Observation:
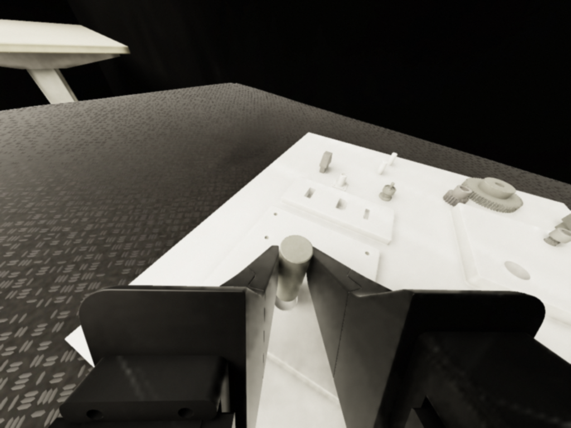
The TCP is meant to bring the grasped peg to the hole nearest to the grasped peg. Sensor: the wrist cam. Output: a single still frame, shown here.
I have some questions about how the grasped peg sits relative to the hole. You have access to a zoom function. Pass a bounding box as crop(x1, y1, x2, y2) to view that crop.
crop(230, 210, 350, 330)
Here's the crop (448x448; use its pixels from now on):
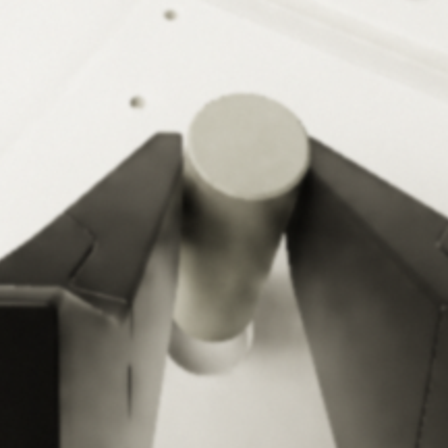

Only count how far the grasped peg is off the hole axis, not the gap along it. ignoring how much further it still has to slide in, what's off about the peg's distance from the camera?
it's too far

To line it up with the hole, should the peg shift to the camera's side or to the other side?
the camera's side
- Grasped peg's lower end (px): (212, 296)
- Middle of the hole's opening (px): (206, 324)
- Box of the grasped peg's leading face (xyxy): [167, 253, 256, 343]
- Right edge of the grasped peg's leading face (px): (256, 307)
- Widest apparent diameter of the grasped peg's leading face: 92 px
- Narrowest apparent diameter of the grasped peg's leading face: 87 px
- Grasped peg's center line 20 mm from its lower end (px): (224, 245)
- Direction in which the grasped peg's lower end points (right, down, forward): [-0.09, 0.69, 0.72]
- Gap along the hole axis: 7.5 mm
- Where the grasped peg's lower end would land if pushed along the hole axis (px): (208, 313)
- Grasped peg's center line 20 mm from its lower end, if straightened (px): (223, 243)
